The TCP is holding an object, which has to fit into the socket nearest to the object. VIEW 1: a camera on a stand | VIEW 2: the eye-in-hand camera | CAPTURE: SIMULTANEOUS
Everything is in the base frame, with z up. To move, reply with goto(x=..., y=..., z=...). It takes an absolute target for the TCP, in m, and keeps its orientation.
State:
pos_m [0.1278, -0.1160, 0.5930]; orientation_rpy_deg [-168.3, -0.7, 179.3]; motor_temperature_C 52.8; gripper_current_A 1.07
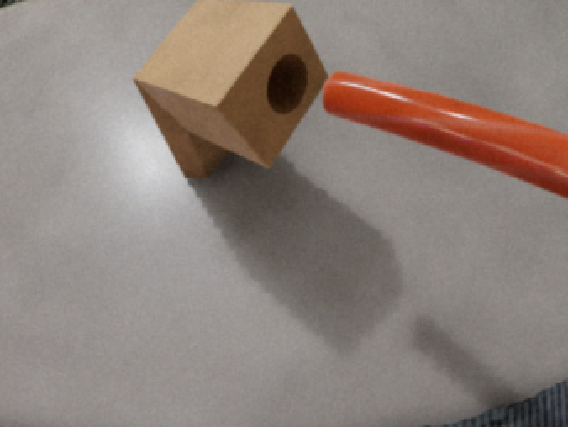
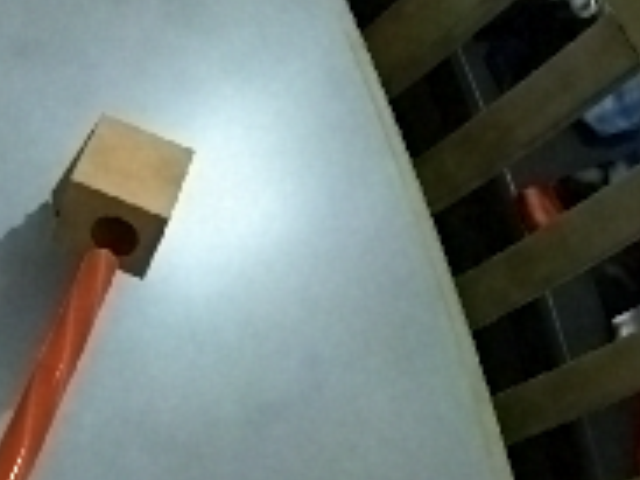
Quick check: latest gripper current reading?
1.07 A
